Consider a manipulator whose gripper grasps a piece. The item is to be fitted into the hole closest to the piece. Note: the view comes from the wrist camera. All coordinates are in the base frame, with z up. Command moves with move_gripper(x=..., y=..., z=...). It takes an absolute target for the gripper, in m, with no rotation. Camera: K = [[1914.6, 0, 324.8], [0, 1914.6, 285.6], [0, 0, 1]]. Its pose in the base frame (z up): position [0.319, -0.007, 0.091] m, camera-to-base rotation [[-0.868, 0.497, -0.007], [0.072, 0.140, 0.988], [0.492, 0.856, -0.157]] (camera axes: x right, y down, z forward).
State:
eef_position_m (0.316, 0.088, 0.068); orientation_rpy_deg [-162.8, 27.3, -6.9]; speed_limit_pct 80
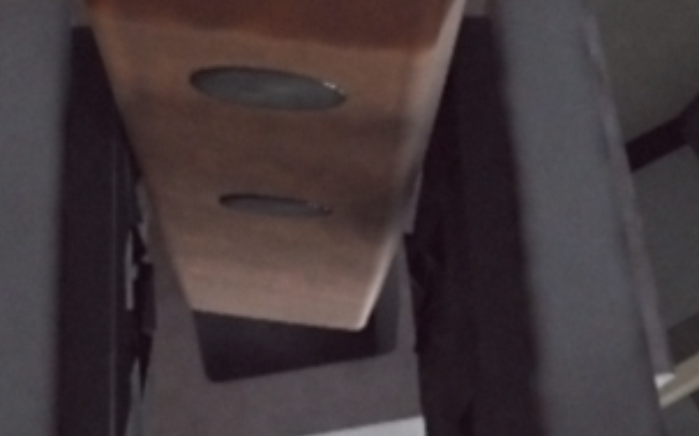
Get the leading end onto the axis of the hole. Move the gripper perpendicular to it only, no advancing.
move_gripper(x=0.314, y=0.088, z=0.068)
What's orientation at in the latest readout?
[-162.8, 27.3, -6.9]
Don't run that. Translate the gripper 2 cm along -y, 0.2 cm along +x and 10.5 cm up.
move_gripper(x=0.318, y=0.068, z=0.173)
